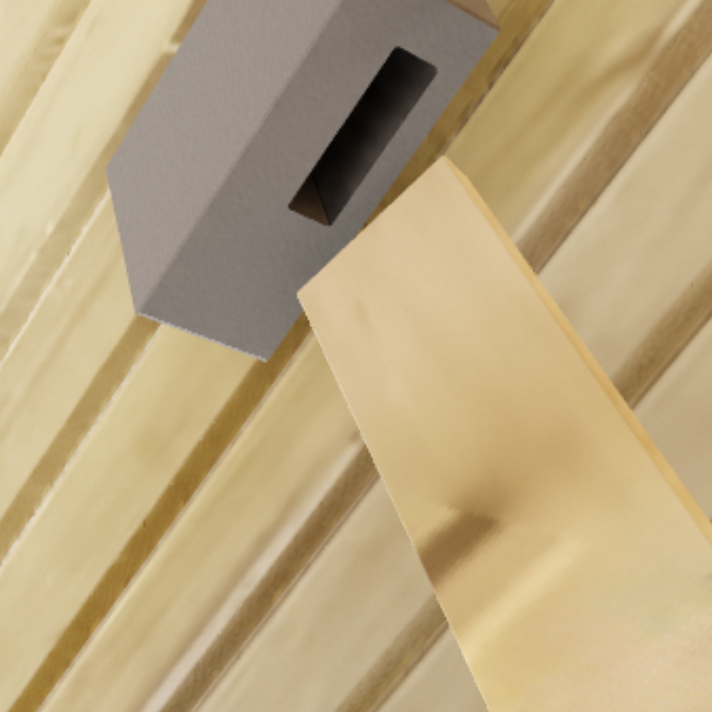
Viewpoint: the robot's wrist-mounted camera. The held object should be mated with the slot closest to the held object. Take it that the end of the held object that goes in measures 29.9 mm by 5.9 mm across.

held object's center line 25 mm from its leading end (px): (428, 316)
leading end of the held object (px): (381, 235)
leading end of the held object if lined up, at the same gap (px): (396, 227)
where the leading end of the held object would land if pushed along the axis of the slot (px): (347, 147)
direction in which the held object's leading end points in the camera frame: [-0.38, -0.58, 0.72]
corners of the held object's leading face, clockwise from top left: (295, 294), (441, 151), (467, 176), (323, 316)
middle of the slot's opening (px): (361, 139)
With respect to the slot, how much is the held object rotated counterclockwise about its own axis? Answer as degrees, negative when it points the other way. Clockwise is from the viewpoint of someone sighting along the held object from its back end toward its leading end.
-15.3
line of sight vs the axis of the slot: 33.4°
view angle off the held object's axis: 29.4°
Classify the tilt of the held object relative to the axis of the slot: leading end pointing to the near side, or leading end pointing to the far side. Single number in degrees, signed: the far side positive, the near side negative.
+7.3
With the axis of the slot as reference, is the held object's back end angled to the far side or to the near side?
near side
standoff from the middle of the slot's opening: 23.9 mm
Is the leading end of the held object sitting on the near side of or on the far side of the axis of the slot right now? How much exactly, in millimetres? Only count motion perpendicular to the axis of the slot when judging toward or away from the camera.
far side, 0.5 mm
